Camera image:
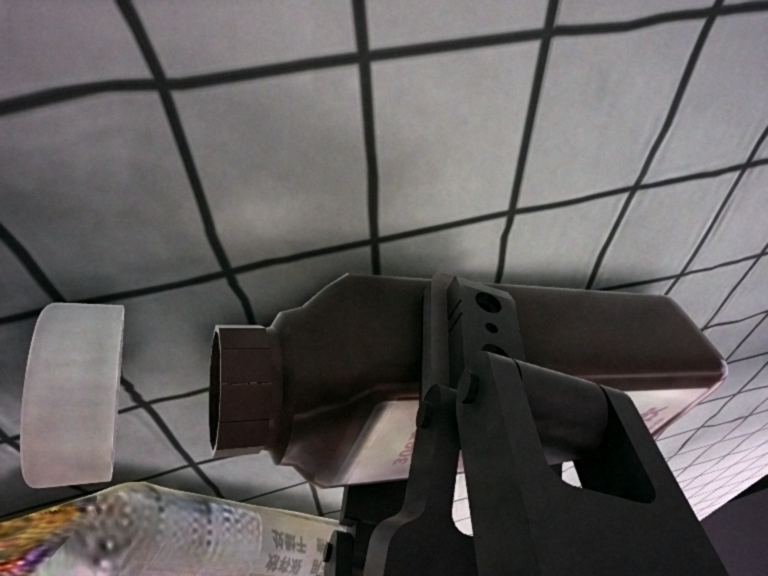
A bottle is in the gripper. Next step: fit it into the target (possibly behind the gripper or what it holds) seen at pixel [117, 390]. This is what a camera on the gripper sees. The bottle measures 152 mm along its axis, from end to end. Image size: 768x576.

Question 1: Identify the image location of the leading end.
[213, 389]
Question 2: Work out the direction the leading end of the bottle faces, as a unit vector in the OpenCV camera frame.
[-0.92, -0.05, -0.40]
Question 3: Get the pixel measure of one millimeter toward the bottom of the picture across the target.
4.7
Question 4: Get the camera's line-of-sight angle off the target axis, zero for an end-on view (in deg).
89°
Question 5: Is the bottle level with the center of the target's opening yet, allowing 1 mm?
no
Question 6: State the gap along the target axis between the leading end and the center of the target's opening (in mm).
20.6 mm
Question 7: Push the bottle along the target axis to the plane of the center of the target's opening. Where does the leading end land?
[118, 391]
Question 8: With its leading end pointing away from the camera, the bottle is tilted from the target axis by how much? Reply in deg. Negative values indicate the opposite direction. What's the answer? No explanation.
3
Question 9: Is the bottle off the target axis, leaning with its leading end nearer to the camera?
no
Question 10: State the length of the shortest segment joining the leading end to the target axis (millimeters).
3.7 mm
